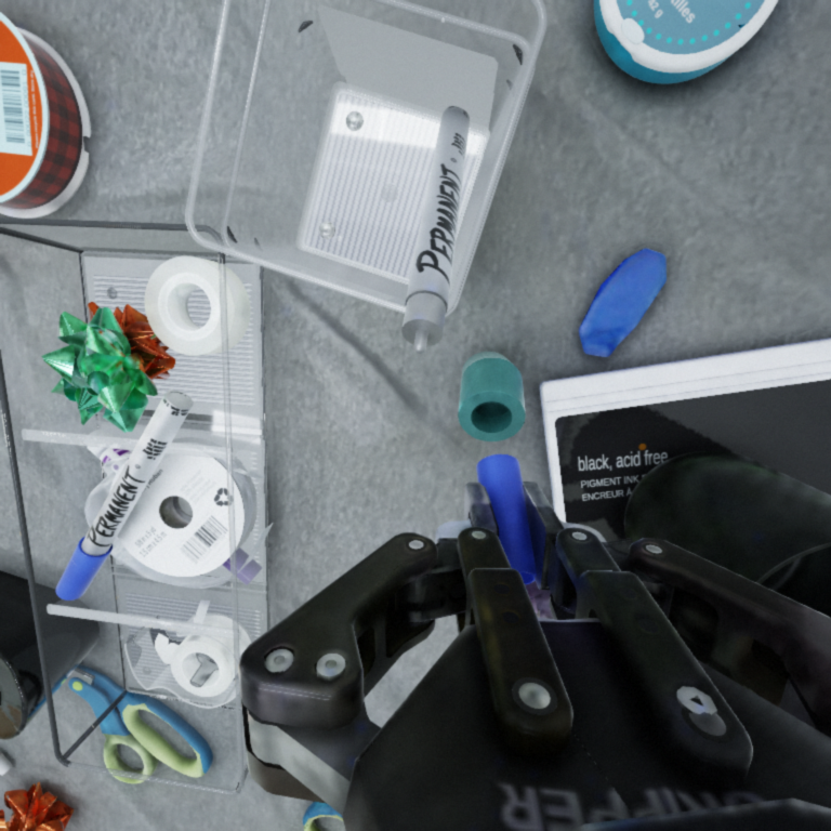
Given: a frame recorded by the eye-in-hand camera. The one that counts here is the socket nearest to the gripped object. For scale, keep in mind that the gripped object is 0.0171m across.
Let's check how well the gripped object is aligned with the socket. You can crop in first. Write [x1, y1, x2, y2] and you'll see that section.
[380, 300, 630, 550]
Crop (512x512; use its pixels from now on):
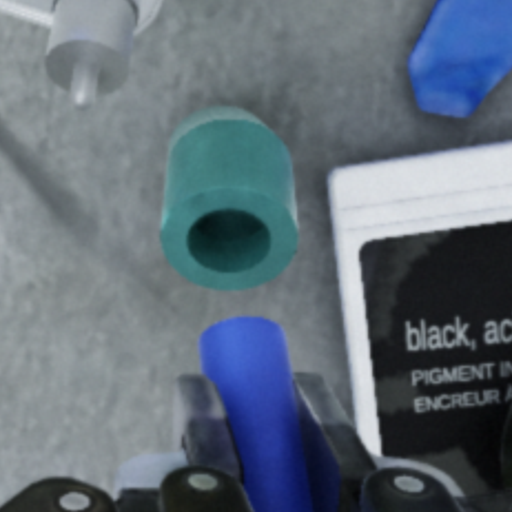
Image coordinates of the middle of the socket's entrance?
(228,241)
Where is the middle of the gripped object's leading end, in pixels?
(241,339)
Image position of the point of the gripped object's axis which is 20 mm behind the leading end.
(255,433)
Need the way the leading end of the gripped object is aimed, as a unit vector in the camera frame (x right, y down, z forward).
[-0.01, -0.77, 0.63]
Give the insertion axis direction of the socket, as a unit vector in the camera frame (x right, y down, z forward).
[0.13, -0.64, 0.76]
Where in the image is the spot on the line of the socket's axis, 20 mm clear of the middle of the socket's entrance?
(228,305)
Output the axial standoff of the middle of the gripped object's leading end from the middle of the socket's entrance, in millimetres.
28.1
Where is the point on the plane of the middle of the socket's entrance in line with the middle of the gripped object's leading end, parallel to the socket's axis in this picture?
(240,246)
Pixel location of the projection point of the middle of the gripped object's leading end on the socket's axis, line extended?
(228,334)
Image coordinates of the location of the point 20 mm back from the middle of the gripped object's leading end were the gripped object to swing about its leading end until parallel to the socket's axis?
(242,421)
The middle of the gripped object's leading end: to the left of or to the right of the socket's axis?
right
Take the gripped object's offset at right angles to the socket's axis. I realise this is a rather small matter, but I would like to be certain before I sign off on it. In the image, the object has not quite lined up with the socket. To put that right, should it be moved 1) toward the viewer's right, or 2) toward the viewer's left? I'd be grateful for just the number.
2
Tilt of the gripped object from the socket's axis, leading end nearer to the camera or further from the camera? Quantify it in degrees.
11° nearer
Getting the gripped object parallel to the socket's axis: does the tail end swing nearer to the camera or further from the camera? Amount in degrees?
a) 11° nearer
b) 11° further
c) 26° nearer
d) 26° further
a
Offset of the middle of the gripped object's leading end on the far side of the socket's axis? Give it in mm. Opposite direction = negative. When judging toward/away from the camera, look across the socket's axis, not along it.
1.5
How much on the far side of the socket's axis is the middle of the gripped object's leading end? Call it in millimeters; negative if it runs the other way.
1.5
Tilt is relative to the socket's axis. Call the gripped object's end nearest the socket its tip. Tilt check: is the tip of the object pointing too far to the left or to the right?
left
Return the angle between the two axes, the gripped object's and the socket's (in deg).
13
